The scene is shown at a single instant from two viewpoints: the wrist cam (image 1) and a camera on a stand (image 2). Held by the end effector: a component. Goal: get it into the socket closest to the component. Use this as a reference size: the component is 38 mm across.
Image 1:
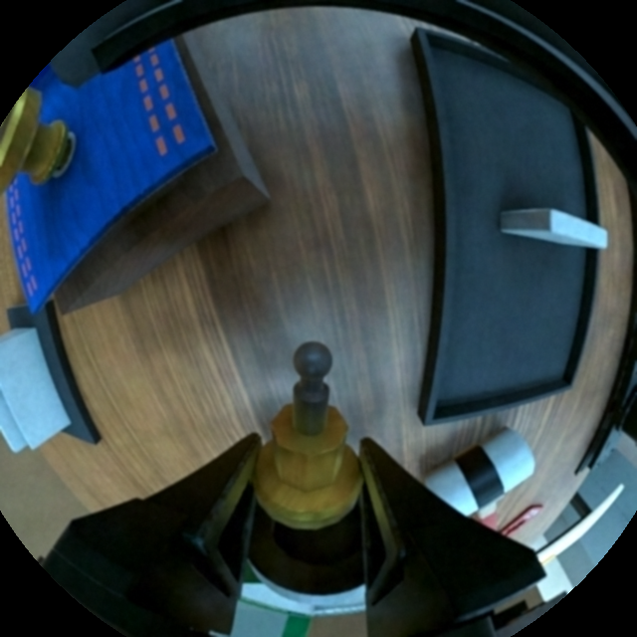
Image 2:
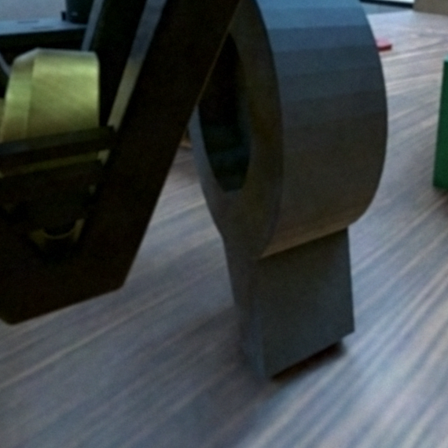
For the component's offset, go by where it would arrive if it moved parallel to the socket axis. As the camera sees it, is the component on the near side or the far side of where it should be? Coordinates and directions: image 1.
the far side
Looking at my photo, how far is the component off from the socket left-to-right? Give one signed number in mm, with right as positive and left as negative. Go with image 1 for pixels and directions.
-5.9 mm
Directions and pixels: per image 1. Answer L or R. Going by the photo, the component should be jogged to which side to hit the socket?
R
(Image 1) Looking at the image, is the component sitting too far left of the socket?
Yes
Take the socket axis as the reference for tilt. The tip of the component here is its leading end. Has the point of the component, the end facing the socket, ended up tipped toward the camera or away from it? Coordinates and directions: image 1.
Away from it
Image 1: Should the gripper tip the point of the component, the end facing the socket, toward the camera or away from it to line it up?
Toward the camera
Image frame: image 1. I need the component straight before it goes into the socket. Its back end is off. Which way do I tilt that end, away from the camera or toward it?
Away from the camera.
